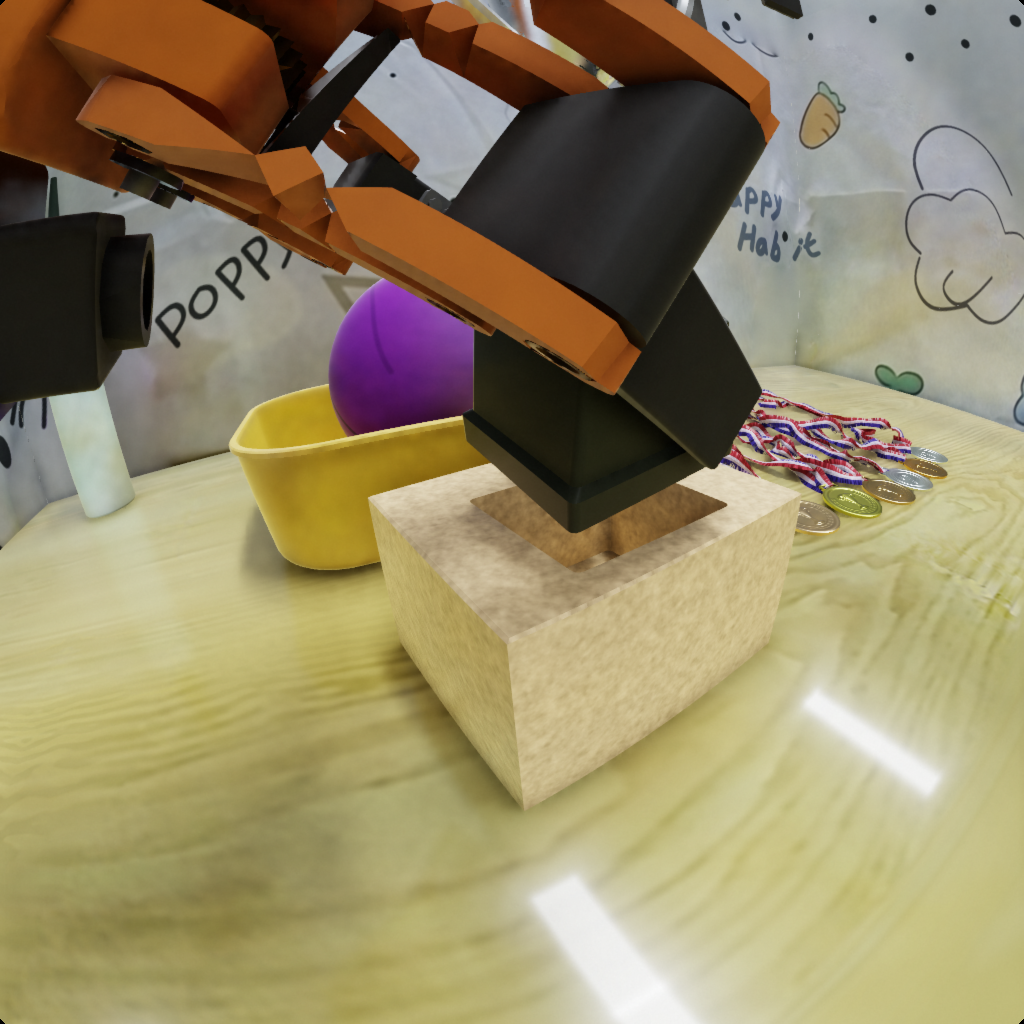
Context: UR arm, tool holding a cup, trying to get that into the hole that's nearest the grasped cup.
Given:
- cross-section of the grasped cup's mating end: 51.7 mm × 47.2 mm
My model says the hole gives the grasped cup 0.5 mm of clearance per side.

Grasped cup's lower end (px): [597, 443]
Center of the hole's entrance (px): [598, 502]
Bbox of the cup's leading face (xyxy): [463, 385, 733, 535]
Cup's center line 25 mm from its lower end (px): [599, 350]
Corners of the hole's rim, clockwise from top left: [467, 500], [610, 458], [730, 504], [576, 574]
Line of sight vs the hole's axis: 66°
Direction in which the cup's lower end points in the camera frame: [0.07, 0.77, 0.63]
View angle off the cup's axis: 58°

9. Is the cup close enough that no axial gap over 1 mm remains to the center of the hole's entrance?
No
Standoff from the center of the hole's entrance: 16.2 mm
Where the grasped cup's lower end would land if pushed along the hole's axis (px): [598, 502]

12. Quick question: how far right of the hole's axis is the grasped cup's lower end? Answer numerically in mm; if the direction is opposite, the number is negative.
0.0

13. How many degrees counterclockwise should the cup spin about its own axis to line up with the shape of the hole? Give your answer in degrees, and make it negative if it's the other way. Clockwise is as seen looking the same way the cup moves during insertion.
+1

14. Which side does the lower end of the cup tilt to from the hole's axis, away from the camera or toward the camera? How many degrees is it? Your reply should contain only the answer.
14° away

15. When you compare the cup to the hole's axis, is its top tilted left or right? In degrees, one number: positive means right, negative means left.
+2

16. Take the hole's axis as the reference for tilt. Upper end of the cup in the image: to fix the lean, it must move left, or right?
left
